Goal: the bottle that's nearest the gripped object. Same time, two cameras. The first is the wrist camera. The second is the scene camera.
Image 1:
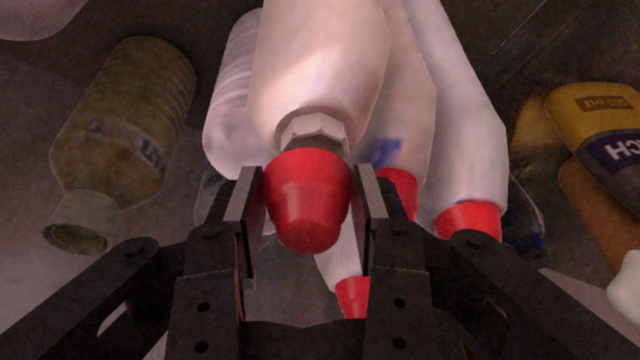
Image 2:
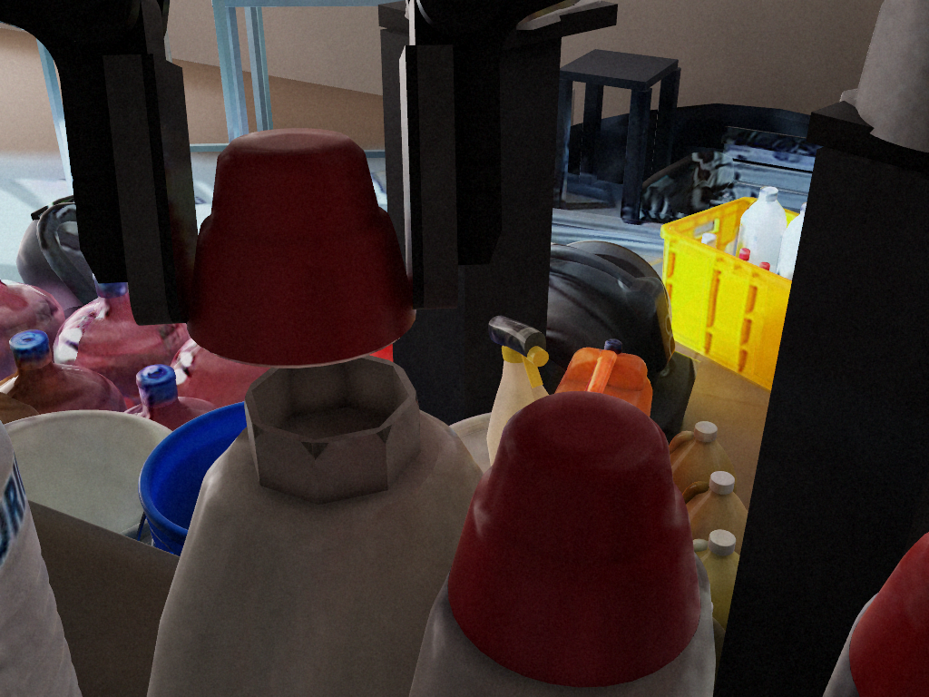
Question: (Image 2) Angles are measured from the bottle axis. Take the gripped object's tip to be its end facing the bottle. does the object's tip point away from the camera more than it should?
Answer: no
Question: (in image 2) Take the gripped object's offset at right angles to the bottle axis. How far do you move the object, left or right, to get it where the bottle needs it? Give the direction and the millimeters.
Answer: 3.3 mm right
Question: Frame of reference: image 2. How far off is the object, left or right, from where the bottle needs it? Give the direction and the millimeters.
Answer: 3.3 mm left
